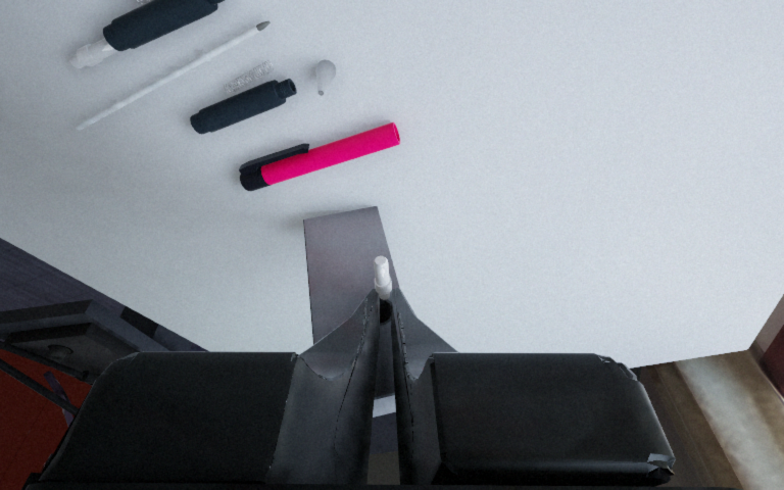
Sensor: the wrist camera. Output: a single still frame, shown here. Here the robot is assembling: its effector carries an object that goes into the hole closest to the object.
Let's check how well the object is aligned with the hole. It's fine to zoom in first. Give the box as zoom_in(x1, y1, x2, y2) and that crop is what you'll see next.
zoom_in(300, 240, 430, 370)
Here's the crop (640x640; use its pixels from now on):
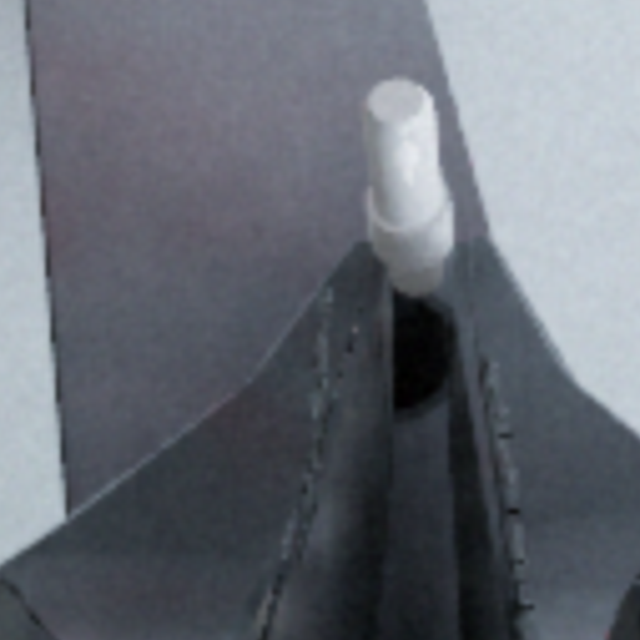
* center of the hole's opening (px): (388, 352)
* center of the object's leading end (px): (416, 272)
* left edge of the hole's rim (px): (321, 362)
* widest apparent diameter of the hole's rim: 134 px
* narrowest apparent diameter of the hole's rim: 114 px
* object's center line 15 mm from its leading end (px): (403, 159)
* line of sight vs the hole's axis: 31 degrees
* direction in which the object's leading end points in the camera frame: [0.05, 0.65, 0.76]
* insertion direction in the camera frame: [0.05, 0.66, 0.75]
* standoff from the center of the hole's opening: 16 mm
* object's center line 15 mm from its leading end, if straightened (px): (402, 159)
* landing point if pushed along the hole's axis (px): (428, 374)

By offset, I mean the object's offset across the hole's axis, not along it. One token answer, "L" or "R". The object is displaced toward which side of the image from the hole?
R

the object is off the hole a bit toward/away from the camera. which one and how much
toward, 3 mm

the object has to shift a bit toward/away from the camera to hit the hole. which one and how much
away, 3 mm
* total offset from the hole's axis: 4 mm
